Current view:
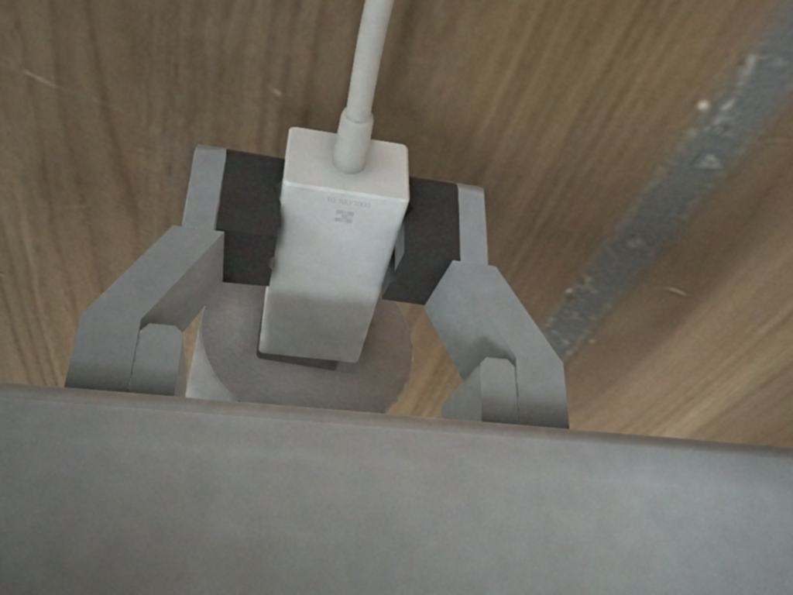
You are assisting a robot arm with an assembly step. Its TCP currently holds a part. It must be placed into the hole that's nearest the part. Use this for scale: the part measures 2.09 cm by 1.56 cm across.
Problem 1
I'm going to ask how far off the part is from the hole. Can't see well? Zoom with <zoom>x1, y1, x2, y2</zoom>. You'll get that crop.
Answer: <zoom>120, 70, 530, 480</zoom>
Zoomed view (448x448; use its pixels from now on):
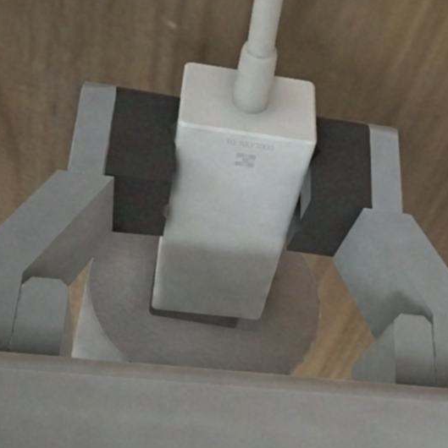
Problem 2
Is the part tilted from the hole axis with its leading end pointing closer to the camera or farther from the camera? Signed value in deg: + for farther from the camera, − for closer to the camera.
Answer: 2
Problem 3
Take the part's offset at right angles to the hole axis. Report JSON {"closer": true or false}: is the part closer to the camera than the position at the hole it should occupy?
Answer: {"closer": true}
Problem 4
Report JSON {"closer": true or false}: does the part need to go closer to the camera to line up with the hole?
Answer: {"closer": false}
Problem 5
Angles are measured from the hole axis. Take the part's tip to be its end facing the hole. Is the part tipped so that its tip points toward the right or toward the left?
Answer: Its tip points toward the right.
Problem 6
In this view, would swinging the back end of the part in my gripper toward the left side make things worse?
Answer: Yes
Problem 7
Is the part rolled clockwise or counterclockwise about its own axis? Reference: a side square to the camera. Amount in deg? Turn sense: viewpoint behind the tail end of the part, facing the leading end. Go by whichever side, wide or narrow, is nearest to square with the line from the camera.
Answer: 7° counterclockwise
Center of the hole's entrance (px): (209,287)
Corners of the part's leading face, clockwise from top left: (158,245), (261,256), (260,321), (150,310)
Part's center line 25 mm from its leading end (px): (225,201)
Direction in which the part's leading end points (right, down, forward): [-0.21, 0.59, 0.78]
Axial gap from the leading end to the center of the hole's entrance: 2.4 mm
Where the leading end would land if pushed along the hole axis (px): (205,289)
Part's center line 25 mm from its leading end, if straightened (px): (240,202)
